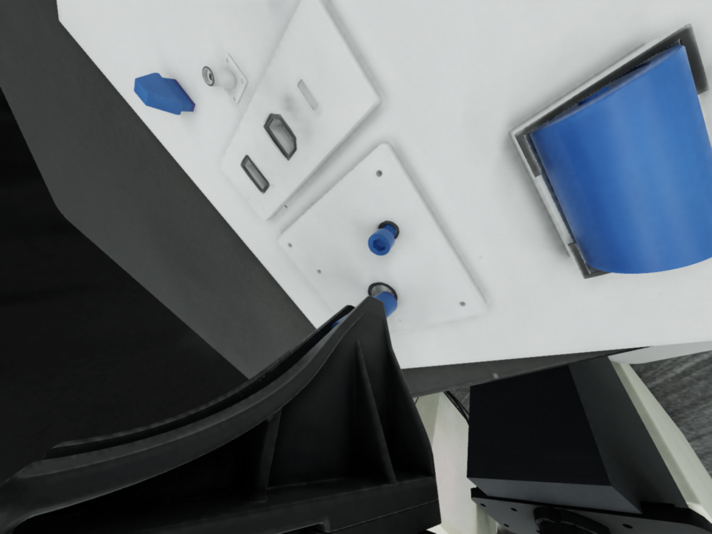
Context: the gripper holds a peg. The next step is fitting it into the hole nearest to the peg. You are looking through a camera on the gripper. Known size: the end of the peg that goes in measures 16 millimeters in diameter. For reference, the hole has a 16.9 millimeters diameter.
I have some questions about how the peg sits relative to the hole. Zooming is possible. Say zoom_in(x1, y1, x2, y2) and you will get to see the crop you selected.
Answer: zoom_in(340, 250, 440, 350)
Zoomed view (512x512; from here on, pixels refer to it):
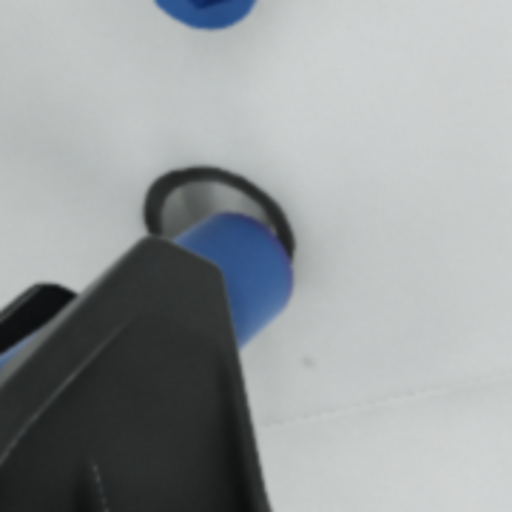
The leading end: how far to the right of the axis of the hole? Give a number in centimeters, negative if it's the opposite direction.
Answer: 0.5
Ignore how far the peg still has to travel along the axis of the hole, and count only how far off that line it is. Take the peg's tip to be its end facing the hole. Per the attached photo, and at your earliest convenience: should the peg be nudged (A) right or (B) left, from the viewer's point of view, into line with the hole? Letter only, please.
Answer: B
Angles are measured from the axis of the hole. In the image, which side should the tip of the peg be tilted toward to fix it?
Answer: Left
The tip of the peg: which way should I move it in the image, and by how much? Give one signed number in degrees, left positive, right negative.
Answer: 15°
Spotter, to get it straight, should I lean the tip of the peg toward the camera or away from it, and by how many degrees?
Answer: Toward the camera, 10°
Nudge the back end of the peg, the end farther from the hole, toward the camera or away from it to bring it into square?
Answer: Away from it
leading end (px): [240, 267]
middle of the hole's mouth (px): [218, 232]
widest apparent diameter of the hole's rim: 125 px
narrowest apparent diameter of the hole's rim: 91 px
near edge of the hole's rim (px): [239, 190]
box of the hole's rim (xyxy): [161, 181, 277, 282]
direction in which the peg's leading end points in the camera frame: [0.57, -0.23, 0.79]
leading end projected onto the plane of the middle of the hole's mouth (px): [252, 244]
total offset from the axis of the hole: 0.5 cm
